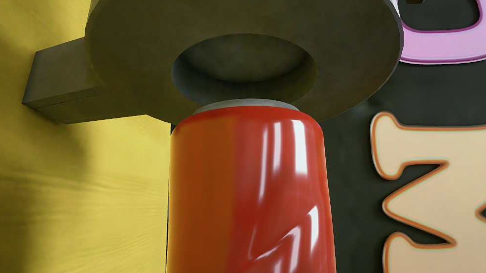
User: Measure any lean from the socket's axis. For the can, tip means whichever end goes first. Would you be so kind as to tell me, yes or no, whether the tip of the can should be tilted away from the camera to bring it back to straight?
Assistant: Yes
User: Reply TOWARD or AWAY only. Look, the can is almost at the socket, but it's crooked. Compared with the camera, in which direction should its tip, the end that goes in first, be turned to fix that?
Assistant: AWAY
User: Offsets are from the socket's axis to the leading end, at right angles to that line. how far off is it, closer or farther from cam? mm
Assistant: closer, 3.4 mm
